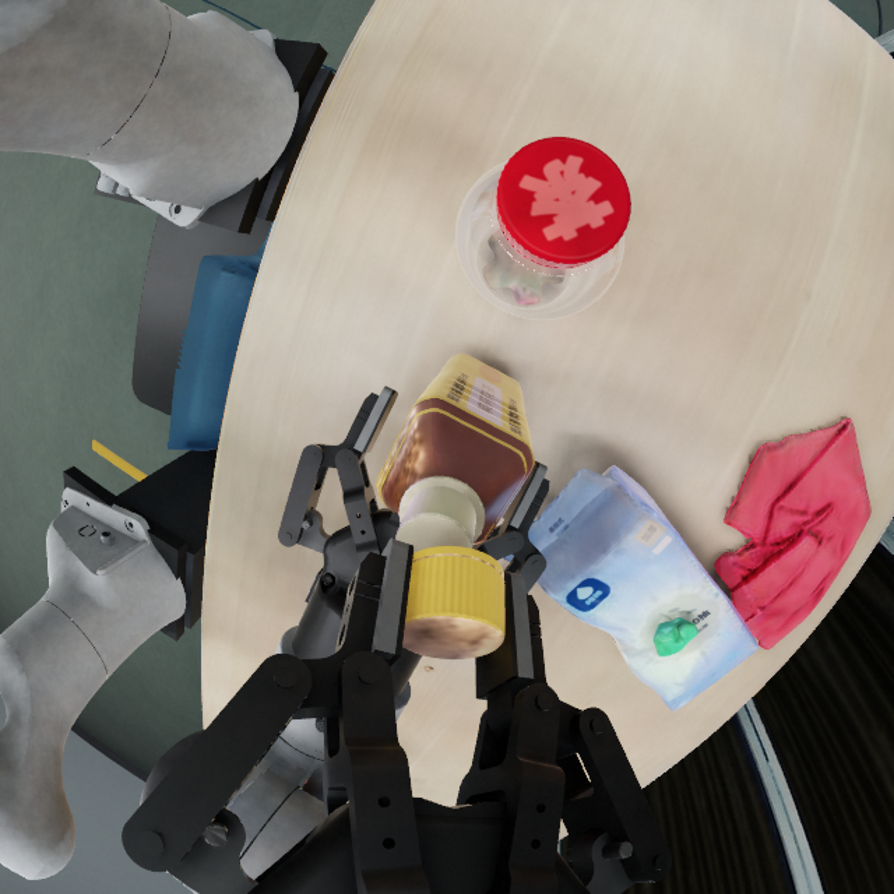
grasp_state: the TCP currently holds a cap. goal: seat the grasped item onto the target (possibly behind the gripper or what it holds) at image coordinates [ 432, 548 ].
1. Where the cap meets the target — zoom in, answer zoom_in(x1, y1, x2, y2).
zoom_in(350, 470, 580, 700)
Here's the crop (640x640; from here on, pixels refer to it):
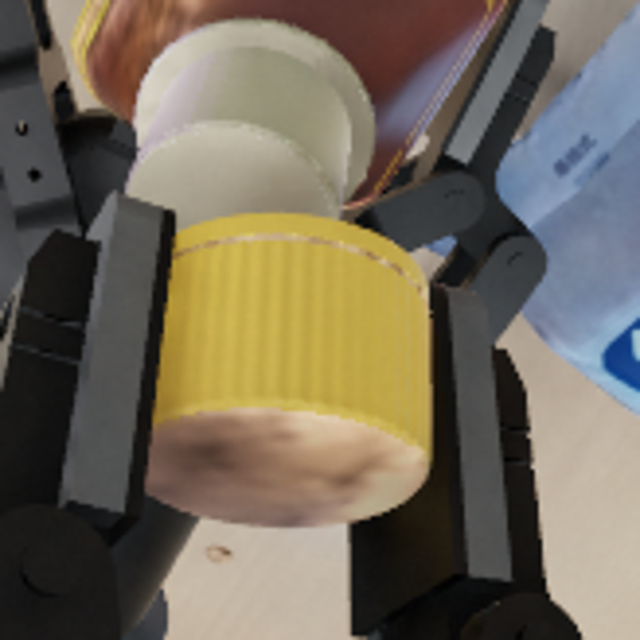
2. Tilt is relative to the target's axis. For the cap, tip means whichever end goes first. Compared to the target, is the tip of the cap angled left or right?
Left.
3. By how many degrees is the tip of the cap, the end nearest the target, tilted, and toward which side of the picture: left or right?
7° to the left
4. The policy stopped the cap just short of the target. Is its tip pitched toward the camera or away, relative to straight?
Its tip is pitched toward the camera.
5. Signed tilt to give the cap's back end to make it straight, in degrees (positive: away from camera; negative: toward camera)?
-21°
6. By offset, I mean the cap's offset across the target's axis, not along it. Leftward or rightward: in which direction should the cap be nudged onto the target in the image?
Leftward
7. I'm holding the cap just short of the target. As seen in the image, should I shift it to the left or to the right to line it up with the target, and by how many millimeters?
To the left, 8 mm
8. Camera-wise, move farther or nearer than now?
Nearer
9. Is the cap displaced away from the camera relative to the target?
Yes
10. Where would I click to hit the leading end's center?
(282, 294)
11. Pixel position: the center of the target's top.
(229, 218)
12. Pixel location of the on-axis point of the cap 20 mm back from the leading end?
(273, 457)
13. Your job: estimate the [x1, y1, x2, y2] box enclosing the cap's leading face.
[137, 211, 428, 363]
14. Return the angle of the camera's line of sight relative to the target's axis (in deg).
34 degrees
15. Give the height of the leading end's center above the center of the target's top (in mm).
10 mm
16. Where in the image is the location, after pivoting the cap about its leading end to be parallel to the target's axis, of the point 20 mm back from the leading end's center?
(259, 413)
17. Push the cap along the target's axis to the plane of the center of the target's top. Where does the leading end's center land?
(292, 244)
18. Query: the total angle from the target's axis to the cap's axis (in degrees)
22 degrees
